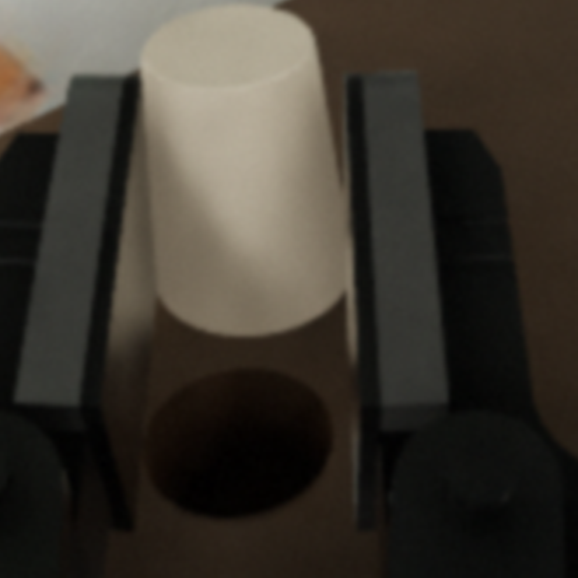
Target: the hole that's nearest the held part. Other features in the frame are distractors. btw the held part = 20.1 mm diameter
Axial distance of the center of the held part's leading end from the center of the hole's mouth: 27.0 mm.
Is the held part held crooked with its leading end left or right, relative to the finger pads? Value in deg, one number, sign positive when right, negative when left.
3

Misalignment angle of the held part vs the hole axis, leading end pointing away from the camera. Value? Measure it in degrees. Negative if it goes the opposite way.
-4

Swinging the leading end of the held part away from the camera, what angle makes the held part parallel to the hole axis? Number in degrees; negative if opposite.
4
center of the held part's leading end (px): (254, 271)
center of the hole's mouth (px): (237, 440)
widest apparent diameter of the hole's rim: 193 px
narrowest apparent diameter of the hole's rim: 146 px
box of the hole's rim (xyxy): [142, 368, 332, 518]
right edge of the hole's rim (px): (331, 417)
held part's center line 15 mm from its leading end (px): (239, 151)
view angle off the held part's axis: 50°
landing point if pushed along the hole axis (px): (291, 435)
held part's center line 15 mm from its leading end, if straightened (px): (229, 159)
